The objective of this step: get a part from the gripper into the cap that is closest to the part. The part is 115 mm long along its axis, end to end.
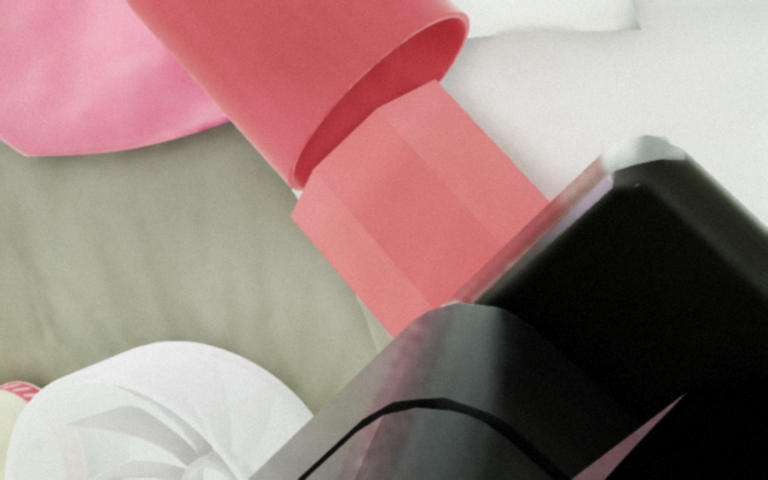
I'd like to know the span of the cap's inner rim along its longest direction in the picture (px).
232 px

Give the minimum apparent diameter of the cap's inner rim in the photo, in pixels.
60 px

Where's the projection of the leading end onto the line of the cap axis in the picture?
(402, 127)

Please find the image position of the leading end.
(372, 155)

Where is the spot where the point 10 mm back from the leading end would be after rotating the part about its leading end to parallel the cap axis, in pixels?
(421, 207)

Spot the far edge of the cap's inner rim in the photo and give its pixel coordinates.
(398, 127)

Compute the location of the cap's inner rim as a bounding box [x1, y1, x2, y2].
[295, 19, 464, 186]

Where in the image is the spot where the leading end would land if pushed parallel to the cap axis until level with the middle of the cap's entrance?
(351, 133)

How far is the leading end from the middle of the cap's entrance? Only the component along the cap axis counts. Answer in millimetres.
4.3 mm

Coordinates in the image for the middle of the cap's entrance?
(381, 106)

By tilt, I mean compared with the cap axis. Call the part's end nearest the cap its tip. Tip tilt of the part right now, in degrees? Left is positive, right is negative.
-2°

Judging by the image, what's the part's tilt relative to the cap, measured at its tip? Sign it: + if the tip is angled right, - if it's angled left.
2°

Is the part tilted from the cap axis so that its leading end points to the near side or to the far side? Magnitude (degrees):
far side, 3°

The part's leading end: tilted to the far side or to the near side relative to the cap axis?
far side

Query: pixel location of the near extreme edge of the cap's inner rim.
(359, 79)
